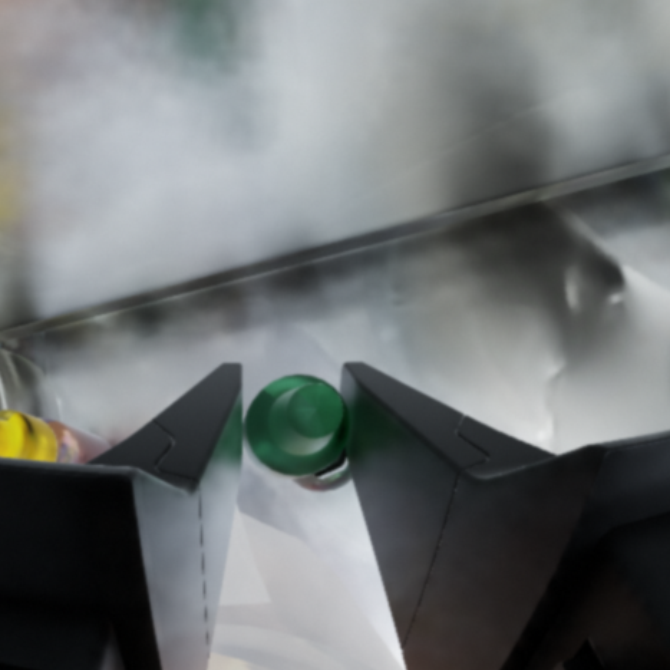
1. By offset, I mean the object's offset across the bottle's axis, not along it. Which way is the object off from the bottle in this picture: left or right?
left

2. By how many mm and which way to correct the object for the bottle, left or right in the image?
4.6 mm right

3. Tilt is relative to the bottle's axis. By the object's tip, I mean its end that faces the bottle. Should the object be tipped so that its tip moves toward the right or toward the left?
Its tip should move toward the right.

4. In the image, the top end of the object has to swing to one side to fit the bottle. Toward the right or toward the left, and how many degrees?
Toward the left, 14°

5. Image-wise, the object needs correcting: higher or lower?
Lower

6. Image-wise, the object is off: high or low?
High

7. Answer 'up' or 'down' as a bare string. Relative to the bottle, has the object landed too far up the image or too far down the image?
up
